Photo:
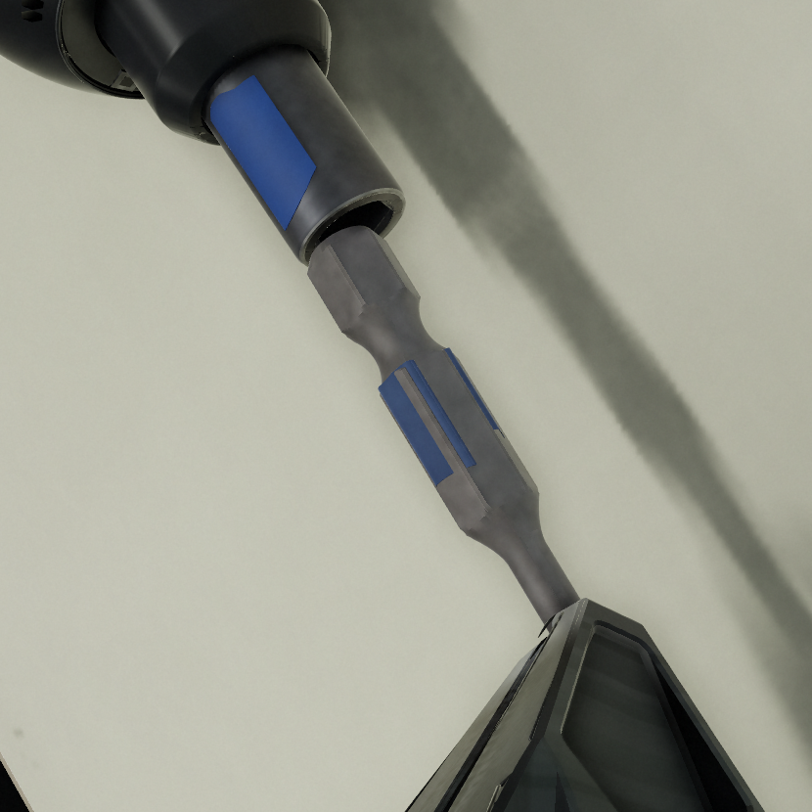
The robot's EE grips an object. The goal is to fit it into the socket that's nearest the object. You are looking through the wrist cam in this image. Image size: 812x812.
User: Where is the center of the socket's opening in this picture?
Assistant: (354, 230)
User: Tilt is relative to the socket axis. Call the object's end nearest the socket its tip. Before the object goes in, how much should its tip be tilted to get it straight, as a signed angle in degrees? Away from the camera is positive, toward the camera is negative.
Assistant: -3°
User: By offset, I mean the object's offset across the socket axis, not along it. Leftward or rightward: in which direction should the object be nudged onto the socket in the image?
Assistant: Rightward
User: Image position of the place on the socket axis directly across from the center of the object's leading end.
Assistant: (362, 241)
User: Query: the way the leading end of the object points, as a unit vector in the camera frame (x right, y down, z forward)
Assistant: [-0.52, -0.84, 0.13]
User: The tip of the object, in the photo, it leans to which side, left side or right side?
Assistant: right
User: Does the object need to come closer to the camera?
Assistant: No.
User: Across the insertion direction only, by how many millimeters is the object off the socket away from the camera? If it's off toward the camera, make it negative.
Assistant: -1.6 mm
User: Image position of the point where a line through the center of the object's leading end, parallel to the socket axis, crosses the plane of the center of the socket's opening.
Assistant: (332, 235)
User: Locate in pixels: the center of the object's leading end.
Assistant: (340, 246)
